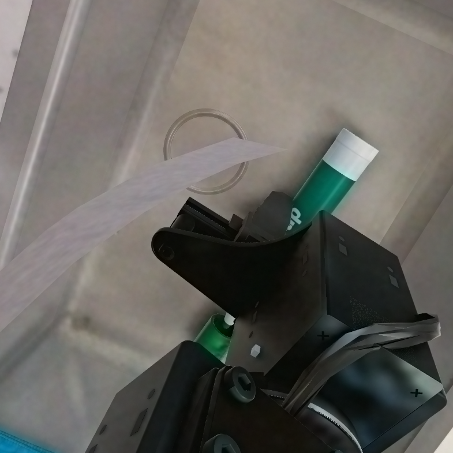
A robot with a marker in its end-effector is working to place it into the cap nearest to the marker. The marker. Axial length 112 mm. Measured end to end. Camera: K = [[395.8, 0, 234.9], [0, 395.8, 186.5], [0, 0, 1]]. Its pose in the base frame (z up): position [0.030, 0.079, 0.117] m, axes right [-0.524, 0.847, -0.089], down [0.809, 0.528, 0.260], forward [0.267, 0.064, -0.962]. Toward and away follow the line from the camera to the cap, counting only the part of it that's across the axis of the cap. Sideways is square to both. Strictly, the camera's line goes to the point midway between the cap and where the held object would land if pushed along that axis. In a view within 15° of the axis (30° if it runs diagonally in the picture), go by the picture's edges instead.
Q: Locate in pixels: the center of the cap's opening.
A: (225, 326)
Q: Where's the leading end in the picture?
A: (224, 326)
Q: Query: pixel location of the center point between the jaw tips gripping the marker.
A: (293, 227)
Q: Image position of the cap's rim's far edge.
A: (230, 319)
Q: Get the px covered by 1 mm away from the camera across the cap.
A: 1.1
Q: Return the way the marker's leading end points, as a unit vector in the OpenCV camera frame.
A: [-0.52, 0.81, 0.27]
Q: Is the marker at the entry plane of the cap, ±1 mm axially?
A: yes
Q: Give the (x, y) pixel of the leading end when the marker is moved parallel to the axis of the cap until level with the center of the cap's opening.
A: (224, 327)
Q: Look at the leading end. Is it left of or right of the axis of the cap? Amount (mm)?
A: left, 0.2 mm
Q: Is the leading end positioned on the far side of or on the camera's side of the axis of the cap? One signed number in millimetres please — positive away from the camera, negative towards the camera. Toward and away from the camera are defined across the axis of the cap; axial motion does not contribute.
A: -2.1
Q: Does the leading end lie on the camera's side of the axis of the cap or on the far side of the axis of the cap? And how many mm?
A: camera's side, 2.1 mm
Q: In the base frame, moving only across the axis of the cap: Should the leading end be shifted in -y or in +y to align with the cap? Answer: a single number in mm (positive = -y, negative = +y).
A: -0.8
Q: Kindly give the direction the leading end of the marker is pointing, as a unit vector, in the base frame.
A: [1.00, 0.00, -0.01]
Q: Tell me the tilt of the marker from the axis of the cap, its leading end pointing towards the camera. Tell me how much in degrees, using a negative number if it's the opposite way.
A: 0
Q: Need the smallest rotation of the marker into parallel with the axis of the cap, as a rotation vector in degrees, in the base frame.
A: [0, 0, 0]
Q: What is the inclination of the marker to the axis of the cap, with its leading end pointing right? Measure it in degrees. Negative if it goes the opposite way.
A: 0
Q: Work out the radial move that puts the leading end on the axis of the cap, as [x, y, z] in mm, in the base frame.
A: [0.0, 0.8, -2.0]
